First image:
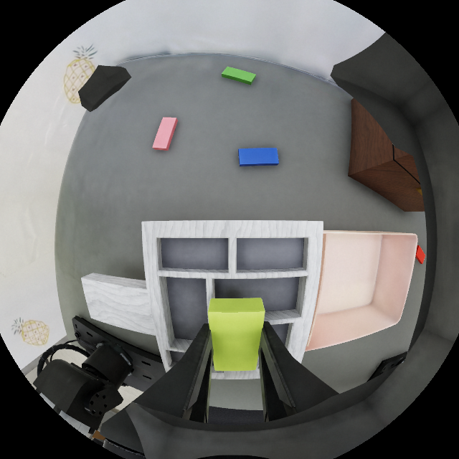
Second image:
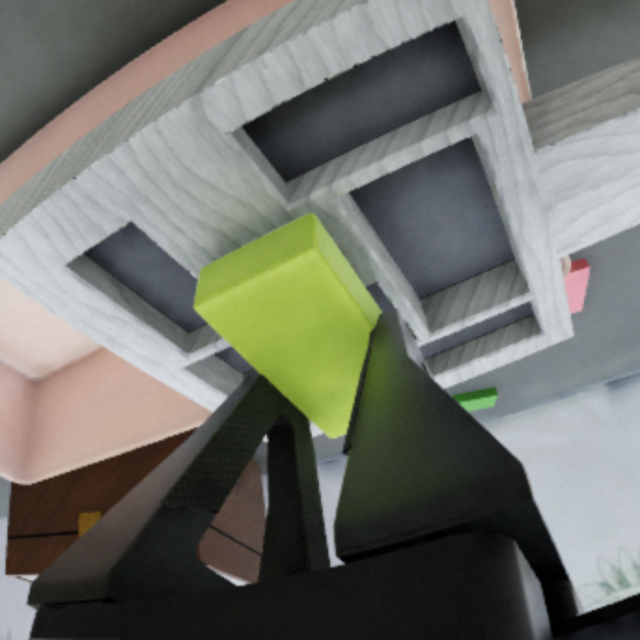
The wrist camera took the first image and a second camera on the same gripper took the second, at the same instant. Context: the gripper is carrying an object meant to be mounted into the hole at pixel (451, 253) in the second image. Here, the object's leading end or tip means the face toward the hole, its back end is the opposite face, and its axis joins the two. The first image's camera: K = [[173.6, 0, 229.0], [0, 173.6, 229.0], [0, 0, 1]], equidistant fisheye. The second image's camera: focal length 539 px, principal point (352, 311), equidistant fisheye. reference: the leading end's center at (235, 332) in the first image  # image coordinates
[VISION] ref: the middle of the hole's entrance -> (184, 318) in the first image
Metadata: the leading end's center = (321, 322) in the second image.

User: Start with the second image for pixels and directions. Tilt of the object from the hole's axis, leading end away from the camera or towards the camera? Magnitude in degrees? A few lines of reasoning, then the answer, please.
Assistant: Leading end at (321, 322)
10 mm back along its center line: (323, 354)
If it were straight, that would be at (327, 357)
The difference has a component of 3.9 px towards the camera
At about 2.45 px/mm, that's 3.9 / 2.45 = 1.6 mm
Its back end leans asin(1.6 / 10) = 9° that way, so its leading end points away from the camera
Answer: Away, 9°
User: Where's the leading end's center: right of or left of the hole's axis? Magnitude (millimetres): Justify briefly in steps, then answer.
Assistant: Leading end at (321, 322), hole at (451, 253)
Gap along the axis ≈ 7.3 mm
Pushed straight in, it lands at (317, 299)
Its miss has a component of 142.5 px left
Scale that way ≈ 4.14 px/mm
Offset = 142.5 / 4.14 = 34.4 mm
Answer: Left, 34.4 mm
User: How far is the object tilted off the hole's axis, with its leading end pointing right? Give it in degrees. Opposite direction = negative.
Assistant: 2
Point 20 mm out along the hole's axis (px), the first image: (176, 335)
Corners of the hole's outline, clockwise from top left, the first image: (157, 275), (206, 278), (210, 352), (169, 347)
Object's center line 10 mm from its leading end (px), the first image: (235, 344)
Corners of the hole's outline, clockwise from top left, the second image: (335, 200), (481, 133), (533, 293), (429, 336)
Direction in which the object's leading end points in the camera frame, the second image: [-0.09, -0.70, 0.71]
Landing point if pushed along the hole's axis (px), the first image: (235, 326)
